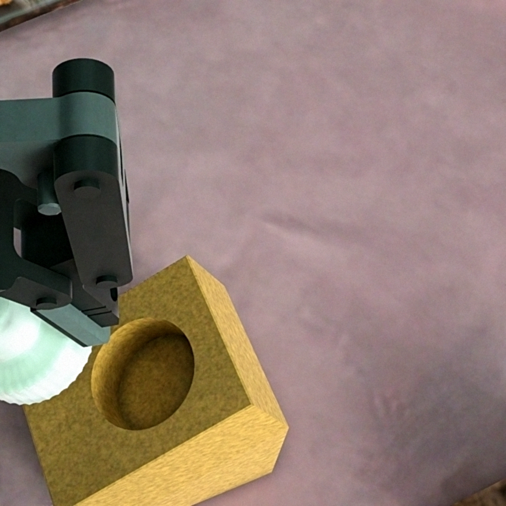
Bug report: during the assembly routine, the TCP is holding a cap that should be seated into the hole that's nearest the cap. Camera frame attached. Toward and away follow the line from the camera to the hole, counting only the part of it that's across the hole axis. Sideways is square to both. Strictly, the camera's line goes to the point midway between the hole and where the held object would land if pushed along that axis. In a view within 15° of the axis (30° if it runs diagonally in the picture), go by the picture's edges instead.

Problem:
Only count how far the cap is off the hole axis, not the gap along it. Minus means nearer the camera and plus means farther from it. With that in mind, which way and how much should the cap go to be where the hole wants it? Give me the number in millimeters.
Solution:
+3.7 mm
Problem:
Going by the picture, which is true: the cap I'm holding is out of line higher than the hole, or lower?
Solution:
lower
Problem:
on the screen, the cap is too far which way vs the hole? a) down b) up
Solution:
a
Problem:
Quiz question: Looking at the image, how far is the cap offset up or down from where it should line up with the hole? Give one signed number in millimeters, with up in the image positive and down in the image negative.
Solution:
-6.9 mm
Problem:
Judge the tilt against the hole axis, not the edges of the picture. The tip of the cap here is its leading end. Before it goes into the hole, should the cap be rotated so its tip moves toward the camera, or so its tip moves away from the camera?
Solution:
It should be rotated so its tip moves toward the camera.
